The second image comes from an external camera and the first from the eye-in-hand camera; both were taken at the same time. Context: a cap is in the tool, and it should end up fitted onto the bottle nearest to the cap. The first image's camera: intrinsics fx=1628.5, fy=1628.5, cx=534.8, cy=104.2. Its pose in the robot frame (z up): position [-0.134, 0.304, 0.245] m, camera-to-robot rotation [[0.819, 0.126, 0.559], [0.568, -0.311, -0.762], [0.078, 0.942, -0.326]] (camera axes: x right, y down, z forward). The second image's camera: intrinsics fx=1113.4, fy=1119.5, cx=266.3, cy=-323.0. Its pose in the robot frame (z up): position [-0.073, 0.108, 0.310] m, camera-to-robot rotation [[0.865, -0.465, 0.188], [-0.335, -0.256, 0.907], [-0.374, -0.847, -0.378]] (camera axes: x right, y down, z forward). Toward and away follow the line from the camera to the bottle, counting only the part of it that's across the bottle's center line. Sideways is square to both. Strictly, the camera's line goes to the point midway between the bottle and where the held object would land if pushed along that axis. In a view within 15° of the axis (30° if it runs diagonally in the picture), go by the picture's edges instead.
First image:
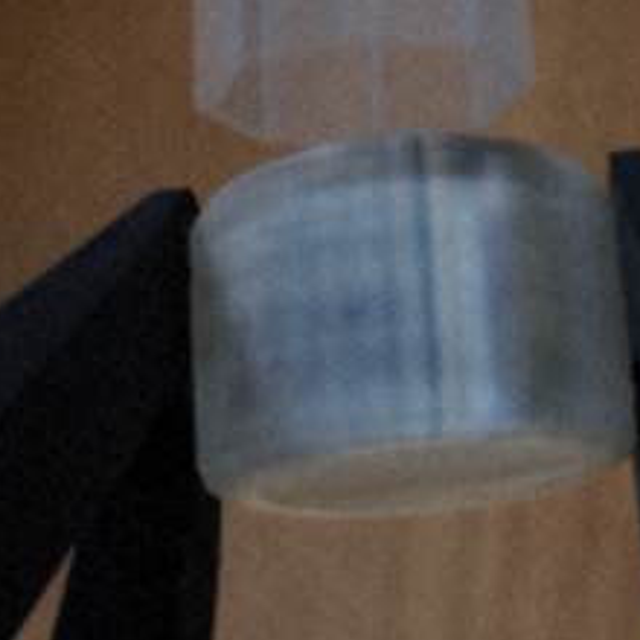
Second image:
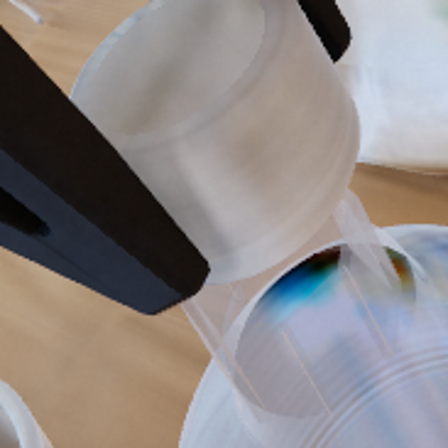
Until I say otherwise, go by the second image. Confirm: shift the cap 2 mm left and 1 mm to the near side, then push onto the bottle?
No. Tilt the cap's back end 4 degrees to the near side, pivoting on its leading end. Then make that move, and push it straight on.
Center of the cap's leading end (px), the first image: (404, 201)
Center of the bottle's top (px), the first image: (364, 97)
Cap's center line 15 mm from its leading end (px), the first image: (418, 415)
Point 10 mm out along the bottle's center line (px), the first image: (371, 234)
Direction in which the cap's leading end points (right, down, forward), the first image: [-0.09, -0.92, 0.39]
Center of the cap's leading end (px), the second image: (251, 180)
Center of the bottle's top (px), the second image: (263, 242)
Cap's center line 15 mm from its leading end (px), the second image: (193, 84)
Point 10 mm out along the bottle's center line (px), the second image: (230, 184)
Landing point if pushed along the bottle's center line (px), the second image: (276, 225)
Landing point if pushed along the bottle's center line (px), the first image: (398, 96)
